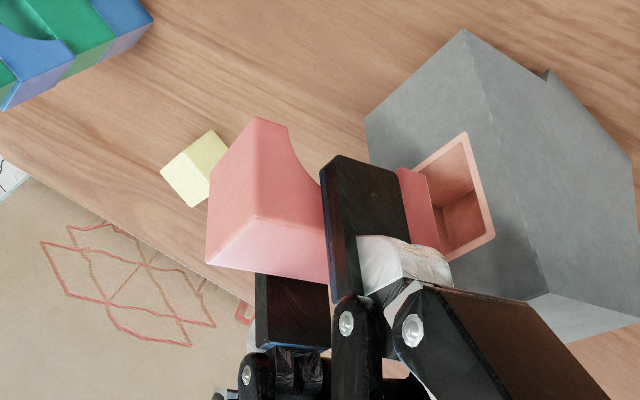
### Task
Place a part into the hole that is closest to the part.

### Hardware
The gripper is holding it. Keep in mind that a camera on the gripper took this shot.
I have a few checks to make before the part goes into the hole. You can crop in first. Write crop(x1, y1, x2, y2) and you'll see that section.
crop(200, 10, 590, 400)
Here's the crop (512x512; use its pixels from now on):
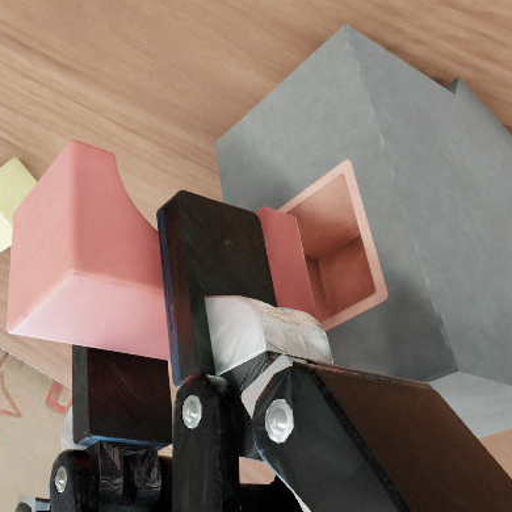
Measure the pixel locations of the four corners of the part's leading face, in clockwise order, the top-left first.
(221, 268), (297, 215), (322, 329), (235, 373)
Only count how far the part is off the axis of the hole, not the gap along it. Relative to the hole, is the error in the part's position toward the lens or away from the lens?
Away from the lens
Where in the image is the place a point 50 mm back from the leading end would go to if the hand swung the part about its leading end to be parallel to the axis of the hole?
(84, 241)
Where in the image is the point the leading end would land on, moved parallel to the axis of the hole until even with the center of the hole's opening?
(270, 297)
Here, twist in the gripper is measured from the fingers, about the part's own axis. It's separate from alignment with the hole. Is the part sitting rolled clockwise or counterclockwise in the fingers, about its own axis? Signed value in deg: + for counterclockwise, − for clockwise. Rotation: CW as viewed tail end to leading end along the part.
-1
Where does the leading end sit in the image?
(265, 295)
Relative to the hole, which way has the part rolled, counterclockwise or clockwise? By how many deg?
Clockwise, 1°
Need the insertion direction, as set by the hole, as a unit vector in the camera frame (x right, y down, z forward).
[0.82, 0.26, 0.51]
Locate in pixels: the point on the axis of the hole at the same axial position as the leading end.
(302, 260)
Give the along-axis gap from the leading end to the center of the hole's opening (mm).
1.4 mm
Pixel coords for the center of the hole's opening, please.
(306, 261)
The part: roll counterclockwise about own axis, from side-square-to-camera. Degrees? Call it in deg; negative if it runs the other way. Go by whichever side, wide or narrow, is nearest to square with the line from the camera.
34
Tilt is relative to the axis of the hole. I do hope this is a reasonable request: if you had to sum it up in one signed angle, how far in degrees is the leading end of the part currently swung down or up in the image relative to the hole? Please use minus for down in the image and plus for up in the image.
+2°
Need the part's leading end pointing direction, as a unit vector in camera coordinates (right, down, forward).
[0.83, 0.23, 0.51]
